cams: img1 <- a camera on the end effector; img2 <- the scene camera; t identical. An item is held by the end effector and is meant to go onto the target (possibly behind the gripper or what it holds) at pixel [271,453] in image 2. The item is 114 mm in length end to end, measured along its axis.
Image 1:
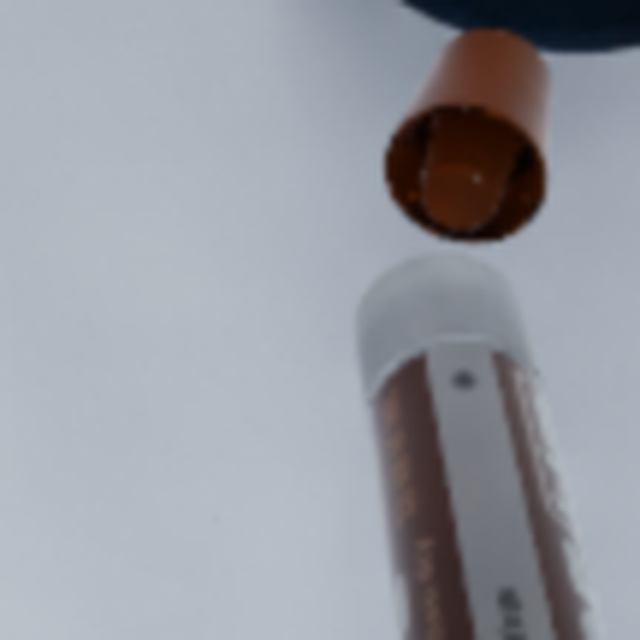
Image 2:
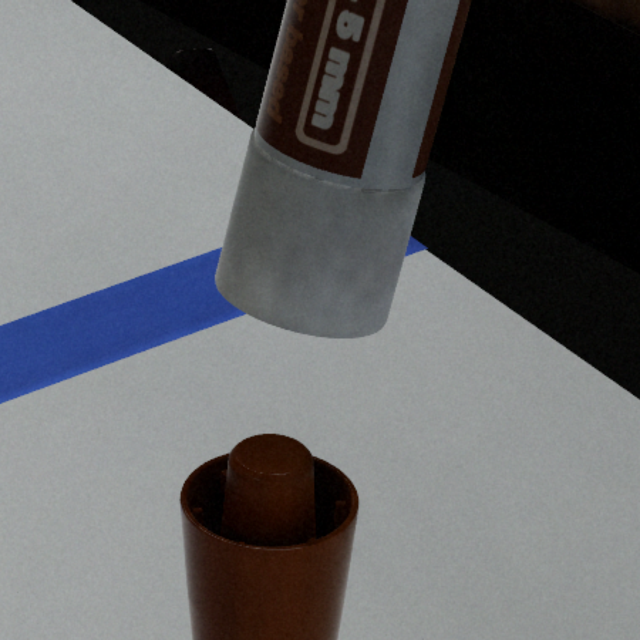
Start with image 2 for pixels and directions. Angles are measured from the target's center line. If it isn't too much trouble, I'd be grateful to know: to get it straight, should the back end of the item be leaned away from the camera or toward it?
Toward

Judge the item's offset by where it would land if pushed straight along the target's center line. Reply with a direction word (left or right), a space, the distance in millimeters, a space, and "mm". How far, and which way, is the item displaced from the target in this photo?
right 2.4 mm

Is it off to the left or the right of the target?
right

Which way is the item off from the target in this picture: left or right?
right

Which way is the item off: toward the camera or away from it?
Toward the camera, 1.9 mm.

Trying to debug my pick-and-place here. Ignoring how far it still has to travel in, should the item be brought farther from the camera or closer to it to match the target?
Farther

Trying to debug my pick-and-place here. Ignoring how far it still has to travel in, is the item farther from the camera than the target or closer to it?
Closer

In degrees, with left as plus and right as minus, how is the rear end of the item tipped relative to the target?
-12°

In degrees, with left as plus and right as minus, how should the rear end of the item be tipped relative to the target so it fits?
+12°
